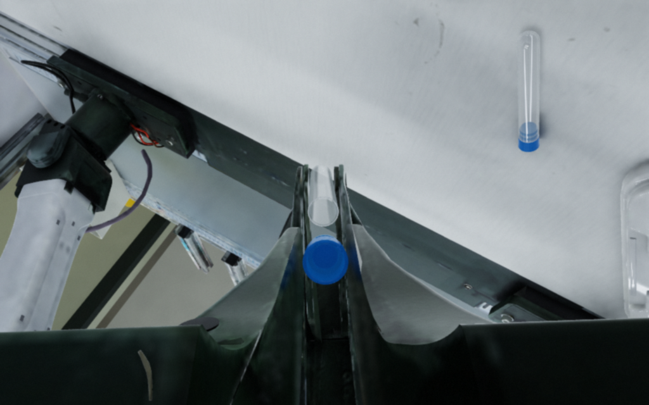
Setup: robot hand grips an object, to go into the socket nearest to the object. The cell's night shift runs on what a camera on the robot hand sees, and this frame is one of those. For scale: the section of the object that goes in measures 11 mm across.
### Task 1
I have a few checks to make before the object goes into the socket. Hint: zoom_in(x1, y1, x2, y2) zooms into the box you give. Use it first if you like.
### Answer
zoom_in(250, 170, 390, 310)
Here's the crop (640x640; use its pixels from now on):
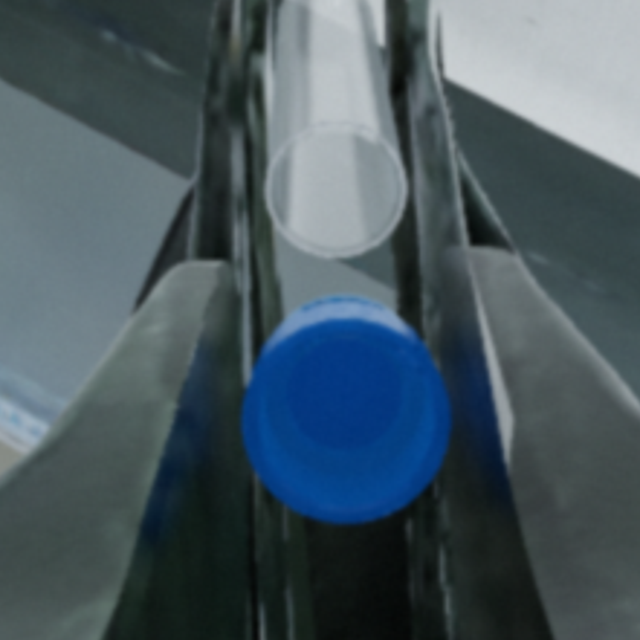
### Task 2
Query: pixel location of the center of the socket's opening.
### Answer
(336, 190)
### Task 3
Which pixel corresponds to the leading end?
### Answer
(342, 369)
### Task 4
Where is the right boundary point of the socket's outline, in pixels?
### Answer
(403, 186)
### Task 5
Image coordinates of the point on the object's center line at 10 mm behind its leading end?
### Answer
(344, 399)
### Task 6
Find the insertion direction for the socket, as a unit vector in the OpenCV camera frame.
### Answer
[-0.02, -0.26, 0.97]
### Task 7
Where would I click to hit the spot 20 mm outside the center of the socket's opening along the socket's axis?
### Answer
(340, 262)
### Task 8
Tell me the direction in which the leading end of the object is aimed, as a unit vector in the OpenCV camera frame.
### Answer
[-0.01, -0.09, 1.00]
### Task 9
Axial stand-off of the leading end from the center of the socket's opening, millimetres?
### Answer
35 mm
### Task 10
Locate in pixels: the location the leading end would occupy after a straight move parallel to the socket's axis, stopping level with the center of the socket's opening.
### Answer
(334, 221)
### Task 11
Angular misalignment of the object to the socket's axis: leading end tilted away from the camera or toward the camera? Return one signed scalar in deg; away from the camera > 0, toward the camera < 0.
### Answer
+10
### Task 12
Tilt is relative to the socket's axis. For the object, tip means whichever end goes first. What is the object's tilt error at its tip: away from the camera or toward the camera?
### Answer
The tip is off by 10° away from the camera.
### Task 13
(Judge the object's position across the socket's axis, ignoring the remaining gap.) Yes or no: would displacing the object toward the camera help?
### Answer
Yes
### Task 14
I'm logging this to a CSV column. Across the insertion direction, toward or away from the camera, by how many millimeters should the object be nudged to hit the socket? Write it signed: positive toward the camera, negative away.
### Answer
3
